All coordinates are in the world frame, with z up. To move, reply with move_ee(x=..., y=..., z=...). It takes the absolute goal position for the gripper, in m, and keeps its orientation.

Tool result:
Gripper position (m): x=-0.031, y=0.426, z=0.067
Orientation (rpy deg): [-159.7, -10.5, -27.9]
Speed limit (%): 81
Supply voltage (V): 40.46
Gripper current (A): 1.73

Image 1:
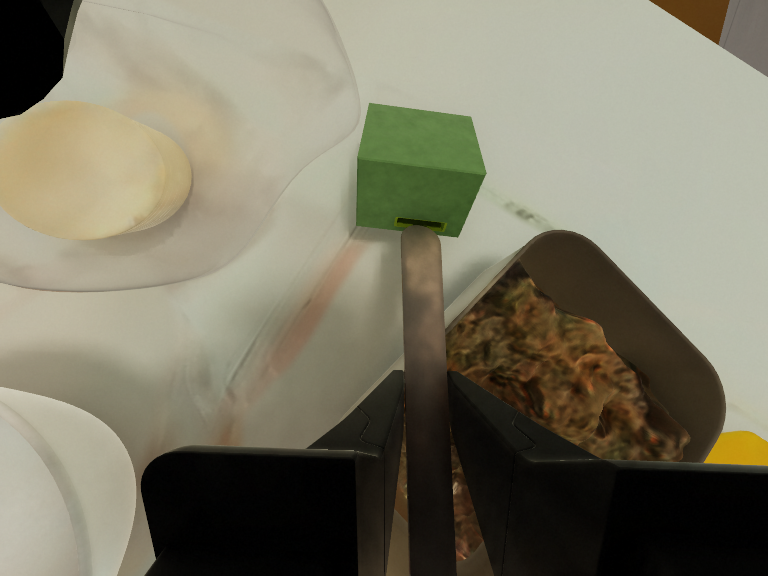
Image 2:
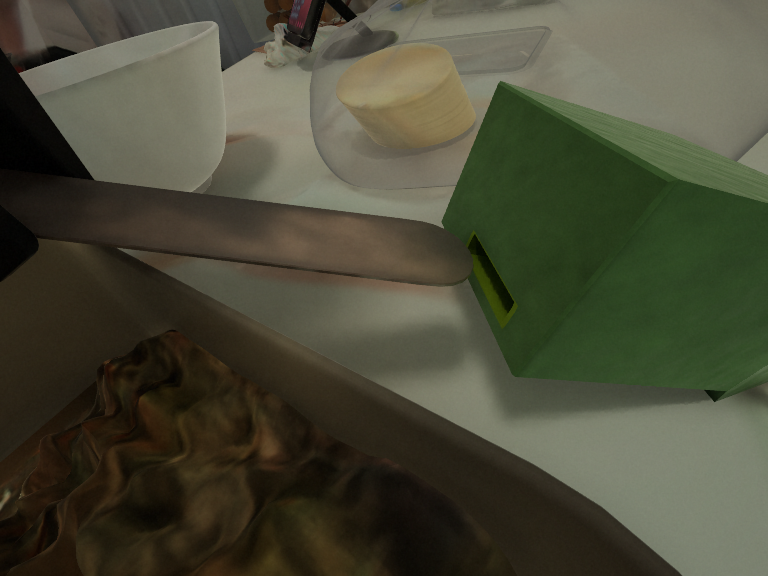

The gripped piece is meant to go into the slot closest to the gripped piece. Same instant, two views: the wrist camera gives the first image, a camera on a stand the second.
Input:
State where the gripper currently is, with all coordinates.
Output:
x=-0.031, y=0.426, z=0.067
